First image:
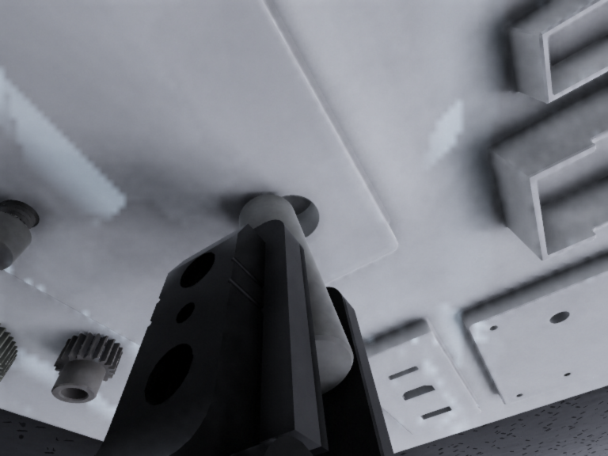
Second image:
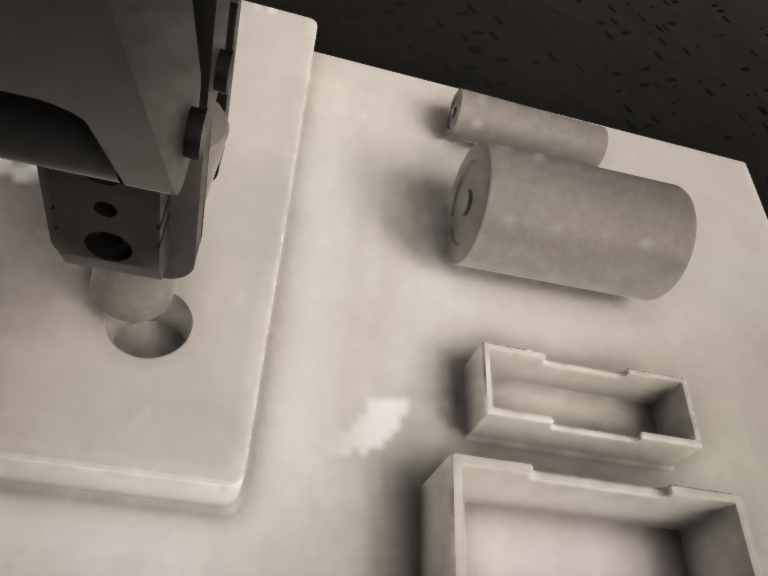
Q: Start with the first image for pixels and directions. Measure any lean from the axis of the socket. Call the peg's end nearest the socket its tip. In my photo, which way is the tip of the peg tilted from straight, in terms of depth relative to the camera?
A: Away from the camera
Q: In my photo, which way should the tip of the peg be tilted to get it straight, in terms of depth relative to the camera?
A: Toward the camera
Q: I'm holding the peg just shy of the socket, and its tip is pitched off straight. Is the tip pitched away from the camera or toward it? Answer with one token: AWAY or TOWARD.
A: AWAY
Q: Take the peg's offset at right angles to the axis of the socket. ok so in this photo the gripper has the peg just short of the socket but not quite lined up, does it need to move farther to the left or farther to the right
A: farther to the right
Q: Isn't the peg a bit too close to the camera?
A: Yes
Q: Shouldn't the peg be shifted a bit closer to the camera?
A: No
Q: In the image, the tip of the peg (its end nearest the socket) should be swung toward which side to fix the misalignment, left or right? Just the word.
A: right
